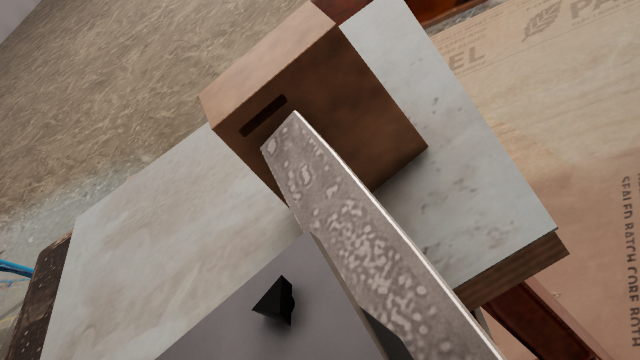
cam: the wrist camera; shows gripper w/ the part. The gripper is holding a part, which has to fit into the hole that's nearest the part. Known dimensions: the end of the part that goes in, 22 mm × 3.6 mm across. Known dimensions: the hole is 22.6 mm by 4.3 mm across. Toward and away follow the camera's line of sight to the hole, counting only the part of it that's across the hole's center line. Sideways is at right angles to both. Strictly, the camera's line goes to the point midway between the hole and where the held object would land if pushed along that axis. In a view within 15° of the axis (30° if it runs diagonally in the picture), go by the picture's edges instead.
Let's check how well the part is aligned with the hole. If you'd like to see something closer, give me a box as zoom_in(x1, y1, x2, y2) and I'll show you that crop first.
zoom_in(160, 40, 380, 260)
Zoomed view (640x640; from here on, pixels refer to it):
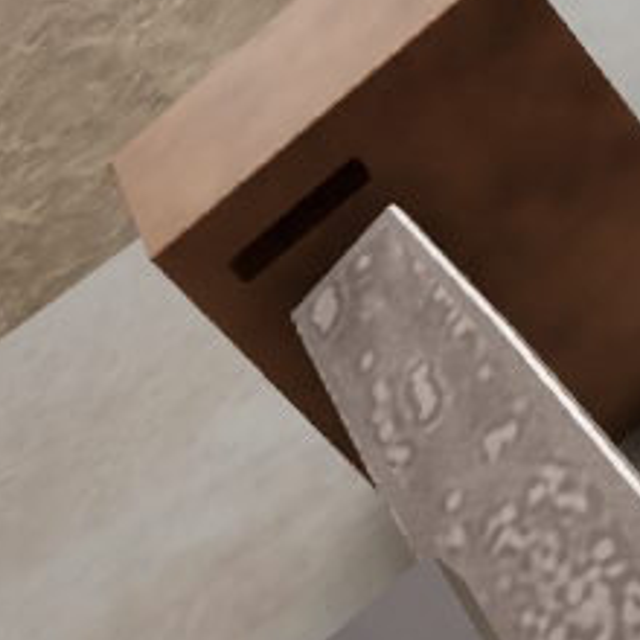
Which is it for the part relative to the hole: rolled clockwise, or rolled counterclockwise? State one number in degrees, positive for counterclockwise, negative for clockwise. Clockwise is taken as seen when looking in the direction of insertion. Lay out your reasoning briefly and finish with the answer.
Across its leading end, its midline runs from x=295, y=322 to x=399, y=207
Matched to the hole, that would run from x=287, y=316 to x=407, y=214
So it's rolled about 10° counterclockwise
Answer: 10
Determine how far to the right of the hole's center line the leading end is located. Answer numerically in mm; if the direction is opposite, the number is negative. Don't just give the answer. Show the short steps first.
Leading end at x=347, y=265, hole at x=299, y=220
Gap along the axis ≈ 19.1 mm
Pushed straight in, it lands at x=314, y=209
Its miss has a component of 18.2 px right
Scale that way ≈ 7.51 px/mm
Offset = 18.2 / 7.51 = 2.4 mm
Answer: 2.4
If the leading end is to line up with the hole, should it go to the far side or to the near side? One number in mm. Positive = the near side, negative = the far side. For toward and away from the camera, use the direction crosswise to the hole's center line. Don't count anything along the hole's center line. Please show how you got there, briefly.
Leading end at x=347, y=265, hole at x=299, y=220
Gap along the axis ≈ 19.1 mm
Pushed straight in, it lands at x=314, y=209
Its miss has a component of 1.8 px to the near side
Scale that way ≈ 6.86 px/mm
Offset = 1.8 / 6.86 = 0.3 mm
Answer: -0.3
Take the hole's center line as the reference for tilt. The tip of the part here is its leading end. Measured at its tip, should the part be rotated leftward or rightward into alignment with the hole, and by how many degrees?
Rightward, 3°
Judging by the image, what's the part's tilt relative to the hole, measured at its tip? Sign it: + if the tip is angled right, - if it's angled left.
-3°
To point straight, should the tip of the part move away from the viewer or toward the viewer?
away
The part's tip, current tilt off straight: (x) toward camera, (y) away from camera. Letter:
x
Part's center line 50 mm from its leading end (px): x=518, y=508
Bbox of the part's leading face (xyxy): [287, 201, 407, 327]
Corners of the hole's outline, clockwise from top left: x=225, y=264, x=355, y=154, x=374, y=176, x=245, y=285
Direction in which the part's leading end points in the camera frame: [-0.41, -0.57, 0.71]
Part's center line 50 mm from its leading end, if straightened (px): x=455, y=451
